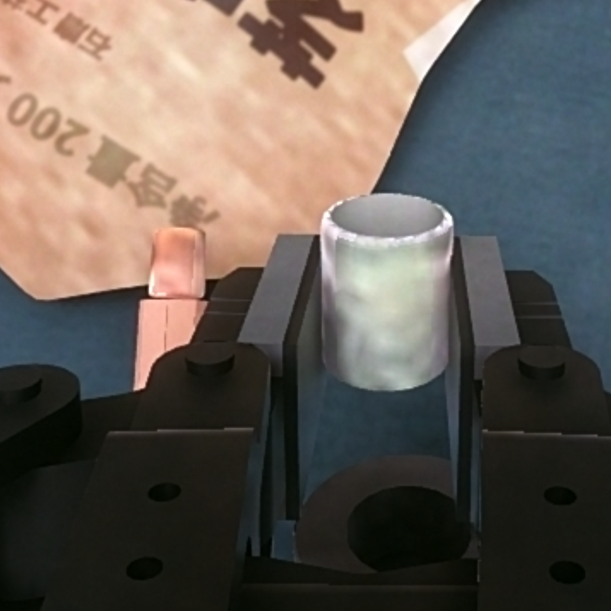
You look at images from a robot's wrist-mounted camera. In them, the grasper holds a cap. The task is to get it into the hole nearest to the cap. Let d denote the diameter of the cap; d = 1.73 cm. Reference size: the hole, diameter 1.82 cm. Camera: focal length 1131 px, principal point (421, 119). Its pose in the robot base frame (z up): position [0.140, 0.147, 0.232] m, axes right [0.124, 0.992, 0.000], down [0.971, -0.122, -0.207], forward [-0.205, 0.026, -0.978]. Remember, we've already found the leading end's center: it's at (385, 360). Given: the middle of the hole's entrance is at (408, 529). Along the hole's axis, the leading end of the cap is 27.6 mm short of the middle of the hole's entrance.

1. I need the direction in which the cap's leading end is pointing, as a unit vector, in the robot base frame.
[0.86, -0.13, -0.49]
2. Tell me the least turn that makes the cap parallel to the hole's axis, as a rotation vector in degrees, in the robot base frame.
[1, 5, 0]
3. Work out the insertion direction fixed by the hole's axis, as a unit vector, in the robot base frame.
[0.81, -0.12, -0.57]
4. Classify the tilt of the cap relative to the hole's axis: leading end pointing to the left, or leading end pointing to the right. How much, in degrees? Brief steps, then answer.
Leading end at (385, 360)
20 mm back along its center line: (387, 226)
If it were straight, that would be at (385, 232)
The difference has a component of 1.2 px to the right
At about 7.61 px/mm, that's 1.2 / 7.61 = 0.2 mm
Its back end leans asin(0.2 / 20) = 1° that way, so its leading end points to the left
=> Left, 1°
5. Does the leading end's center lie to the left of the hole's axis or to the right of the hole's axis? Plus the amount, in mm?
Left, 3.4 mm
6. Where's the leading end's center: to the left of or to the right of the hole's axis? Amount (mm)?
Left, 3.4 mm
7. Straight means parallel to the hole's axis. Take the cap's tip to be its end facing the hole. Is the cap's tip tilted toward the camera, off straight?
Yes.
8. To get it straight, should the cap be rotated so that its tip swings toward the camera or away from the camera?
Away from the camera
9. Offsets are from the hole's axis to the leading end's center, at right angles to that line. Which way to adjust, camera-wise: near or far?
Near.
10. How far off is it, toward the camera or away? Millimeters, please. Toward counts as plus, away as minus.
-2.2 mm
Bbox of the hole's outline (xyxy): [345, 486, 471, 577]
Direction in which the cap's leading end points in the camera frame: [-0.02, 0.95, 0.30]
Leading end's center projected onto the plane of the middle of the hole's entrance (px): (385, 518)
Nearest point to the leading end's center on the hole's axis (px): (410, 370)
